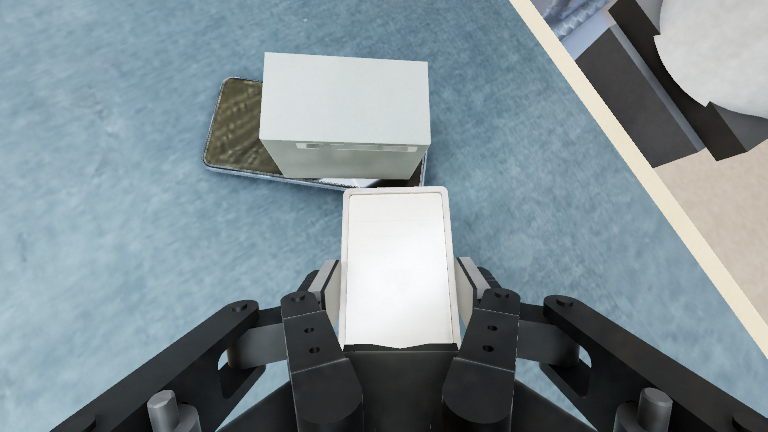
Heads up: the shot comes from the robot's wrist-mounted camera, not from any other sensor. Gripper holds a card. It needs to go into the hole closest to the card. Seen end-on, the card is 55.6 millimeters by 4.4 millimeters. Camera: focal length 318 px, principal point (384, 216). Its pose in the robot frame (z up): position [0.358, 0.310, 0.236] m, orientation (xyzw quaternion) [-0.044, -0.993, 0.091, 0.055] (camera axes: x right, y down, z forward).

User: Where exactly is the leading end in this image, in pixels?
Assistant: (395, 188)
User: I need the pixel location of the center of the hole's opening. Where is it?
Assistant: (357, 147)
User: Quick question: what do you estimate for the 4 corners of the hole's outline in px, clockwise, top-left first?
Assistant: (304, 143), (409, 146), (407, 151), (306, 148)
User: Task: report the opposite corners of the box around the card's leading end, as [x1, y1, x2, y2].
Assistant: [345, 185, 445, 191]
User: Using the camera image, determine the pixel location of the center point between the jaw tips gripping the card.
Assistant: (397, 279)
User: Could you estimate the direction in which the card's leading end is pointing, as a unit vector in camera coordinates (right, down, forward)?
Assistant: [-0.01, -0.94, 0.34]
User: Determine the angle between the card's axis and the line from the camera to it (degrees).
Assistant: 65°
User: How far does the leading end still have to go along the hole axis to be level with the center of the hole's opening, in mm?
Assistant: 24.2 mm
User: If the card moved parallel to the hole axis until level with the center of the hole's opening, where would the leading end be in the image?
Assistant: (394, 146)
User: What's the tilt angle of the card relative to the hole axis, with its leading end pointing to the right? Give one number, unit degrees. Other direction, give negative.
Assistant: 0
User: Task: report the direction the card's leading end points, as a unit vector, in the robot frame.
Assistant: [-0.10, -0.98, -0.16]
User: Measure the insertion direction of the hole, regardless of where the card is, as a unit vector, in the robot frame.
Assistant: [-0.09, -1.00, 0.00]
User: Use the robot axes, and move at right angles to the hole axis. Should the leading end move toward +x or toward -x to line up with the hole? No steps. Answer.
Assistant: +x
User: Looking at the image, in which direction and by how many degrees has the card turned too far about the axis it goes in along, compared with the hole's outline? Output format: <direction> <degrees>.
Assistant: counterclockwise 8
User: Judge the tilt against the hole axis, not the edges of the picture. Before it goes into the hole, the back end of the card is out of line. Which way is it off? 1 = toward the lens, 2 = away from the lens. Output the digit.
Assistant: 1
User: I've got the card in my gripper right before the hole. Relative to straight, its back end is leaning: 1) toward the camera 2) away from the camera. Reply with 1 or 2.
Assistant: 1
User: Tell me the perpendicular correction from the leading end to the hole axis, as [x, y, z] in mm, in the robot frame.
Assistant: [20.1, -1.8, -3.0]
